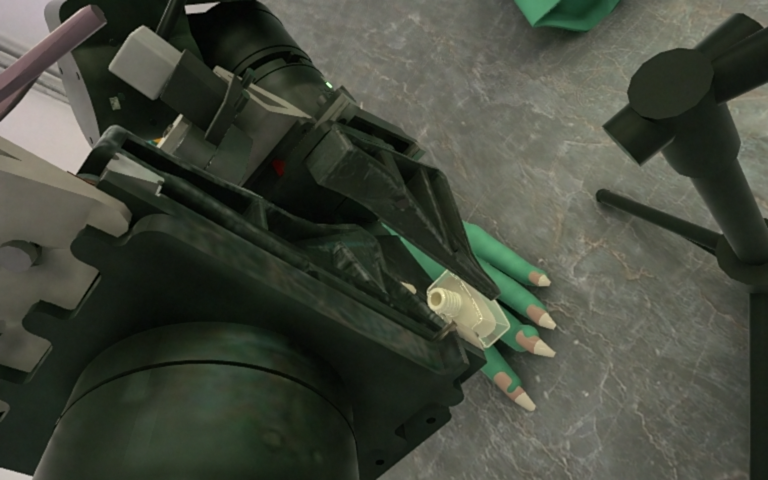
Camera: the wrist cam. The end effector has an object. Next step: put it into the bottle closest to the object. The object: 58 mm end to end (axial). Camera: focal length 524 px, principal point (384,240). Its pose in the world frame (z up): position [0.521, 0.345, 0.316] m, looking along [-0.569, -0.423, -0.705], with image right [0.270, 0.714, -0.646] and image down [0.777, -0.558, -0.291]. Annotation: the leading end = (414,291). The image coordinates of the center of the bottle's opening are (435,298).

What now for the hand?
It's lined up and straight, so slide it straight in.
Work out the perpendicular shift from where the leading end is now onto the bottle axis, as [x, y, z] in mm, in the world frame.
[-0.3, -0.1, 0.0]
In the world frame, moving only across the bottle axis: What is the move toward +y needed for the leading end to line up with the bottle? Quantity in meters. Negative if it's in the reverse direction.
0.000
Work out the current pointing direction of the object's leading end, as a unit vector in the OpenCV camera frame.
[0.67, 0.30, 0.68]
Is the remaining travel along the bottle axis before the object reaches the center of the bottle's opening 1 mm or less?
No
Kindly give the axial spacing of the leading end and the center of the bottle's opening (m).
0.017
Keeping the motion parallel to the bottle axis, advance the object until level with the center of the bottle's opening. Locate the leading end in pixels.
(436,299)
